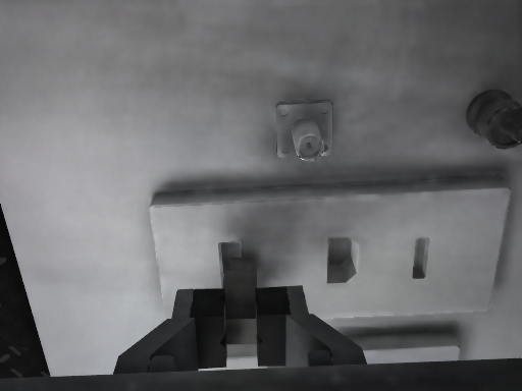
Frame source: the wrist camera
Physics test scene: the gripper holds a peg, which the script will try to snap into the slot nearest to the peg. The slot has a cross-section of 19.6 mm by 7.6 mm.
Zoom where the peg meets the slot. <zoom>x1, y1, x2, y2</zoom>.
<zoom>170, 230, 300, 360</zoom>
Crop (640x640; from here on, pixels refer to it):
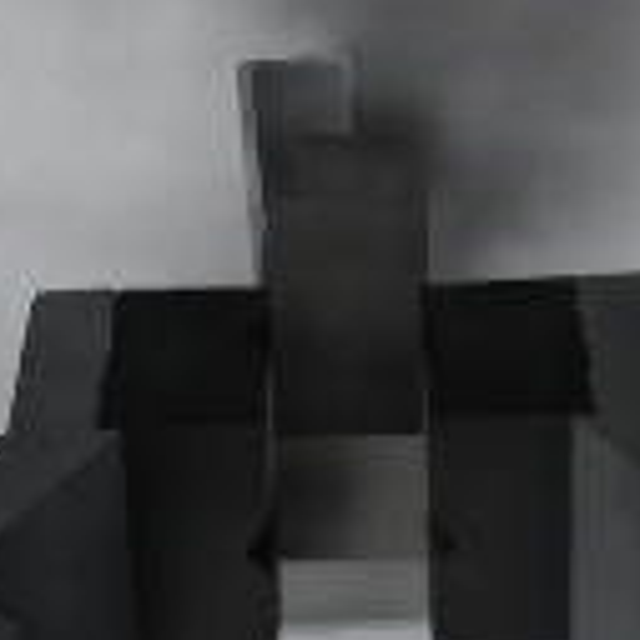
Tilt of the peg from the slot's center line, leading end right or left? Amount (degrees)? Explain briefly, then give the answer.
Leading end at (353, 244)
20 mm back along its center line: (351, 437)
If it were straight, that would be at (352, 434)
The difference has a component of 0.9 px left
At about 16.29 px/mm, that's 0.9 / 16.29 = 0.1 mm
Its back end leans asin(0.1 / 20) = 0° that way
Final answer: 0 degrees
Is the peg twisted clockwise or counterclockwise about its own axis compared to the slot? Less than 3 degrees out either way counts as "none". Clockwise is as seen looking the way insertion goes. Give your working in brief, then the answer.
Across its leading end, its midline runs from (303, 245) to (403, 244)
Matched to the slot, that would run from (303, 247) to (402, 242)
So it's rolled about 2° clockwise
Final answer: none
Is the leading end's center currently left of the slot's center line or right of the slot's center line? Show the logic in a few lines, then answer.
Leading end at (353, 244), slot at (301, 179)
Gap along the axis ≈ 2.8 mm
Pushed straight in, it lands at (353, 221)
Its miss has a component of 52.3 px right
Scale that way ≈ 14.55 px/mm
Offset = 52.3 / 14.55 = 3.6 mm
Final answer: right
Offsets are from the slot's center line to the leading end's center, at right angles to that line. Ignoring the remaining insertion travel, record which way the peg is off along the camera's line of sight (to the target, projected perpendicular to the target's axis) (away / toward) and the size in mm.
Away, 3.4 mm
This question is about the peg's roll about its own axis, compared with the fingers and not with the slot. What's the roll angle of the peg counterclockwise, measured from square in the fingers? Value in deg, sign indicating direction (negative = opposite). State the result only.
-1
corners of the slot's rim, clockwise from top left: (236, 61), (349, 55), (364, 292), (256, 297)
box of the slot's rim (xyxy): [236, 55, 364, 297]
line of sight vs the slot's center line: 34 degrees
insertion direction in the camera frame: [-0.03, -0.44, 0.90]
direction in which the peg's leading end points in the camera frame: [-0.03, -0.46, 0.89]
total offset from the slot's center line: 4.9 mm
